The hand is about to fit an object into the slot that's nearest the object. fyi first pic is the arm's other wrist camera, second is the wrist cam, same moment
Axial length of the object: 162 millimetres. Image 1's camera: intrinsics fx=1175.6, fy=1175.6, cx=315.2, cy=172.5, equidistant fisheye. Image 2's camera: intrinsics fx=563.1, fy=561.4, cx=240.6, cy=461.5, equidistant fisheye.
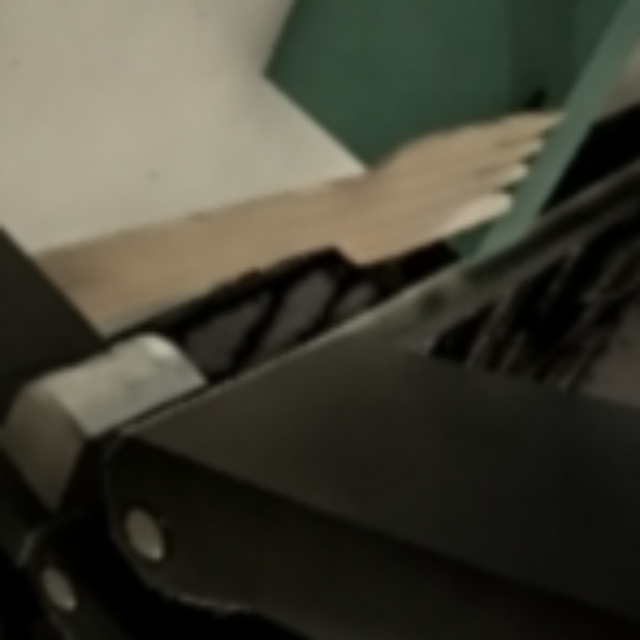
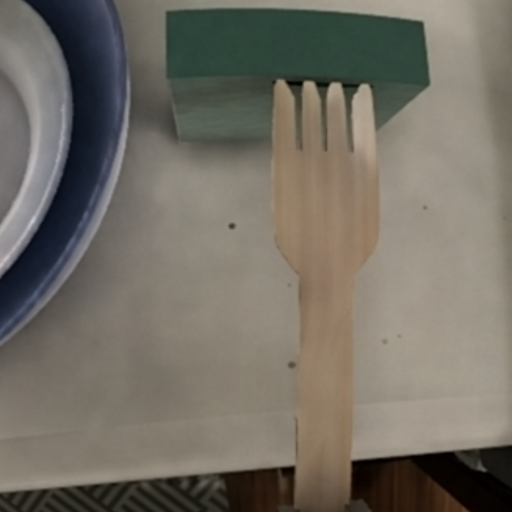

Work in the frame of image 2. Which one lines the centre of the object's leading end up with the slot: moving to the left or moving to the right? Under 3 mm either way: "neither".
neither
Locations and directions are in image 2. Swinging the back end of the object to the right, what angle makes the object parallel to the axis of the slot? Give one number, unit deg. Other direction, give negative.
1
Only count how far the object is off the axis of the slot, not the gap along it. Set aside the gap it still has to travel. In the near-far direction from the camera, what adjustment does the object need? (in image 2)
Move it farther from the camera.
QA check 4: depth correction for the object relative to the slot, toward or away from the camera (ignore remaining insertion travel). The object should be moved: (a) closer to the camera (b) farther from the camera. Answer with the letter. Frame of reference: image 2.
b
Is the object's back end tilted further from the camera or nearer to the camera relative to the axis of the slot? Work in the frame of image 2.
Further
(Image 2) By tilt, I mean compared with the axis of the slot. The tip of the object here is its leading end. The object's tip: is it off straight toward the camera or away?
Toward, by 4°.
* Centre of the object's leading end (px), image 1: (532, 158)
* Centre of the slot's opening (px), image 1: (509, 141)
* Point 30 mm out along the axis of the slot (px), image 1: (423, 174)
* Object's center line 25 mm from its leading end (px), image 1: (456, 180)
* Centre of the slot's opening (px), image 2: (322, 84)
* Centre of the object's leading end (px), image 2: (322, 82)
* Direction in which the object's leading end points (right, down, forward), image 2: [-0.02, -0.93, -0.37]
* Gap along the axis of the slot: 1.8 mm
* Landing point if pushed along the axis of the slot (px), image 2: (322, 76)
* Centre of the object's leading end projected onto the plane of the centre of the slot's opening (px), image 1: (537, 156)
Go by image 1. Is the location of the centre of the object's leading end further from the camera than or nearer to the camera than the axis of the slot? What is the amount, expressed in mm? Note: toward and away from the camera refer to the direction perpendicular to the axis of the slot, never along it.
4.8 mm nearer
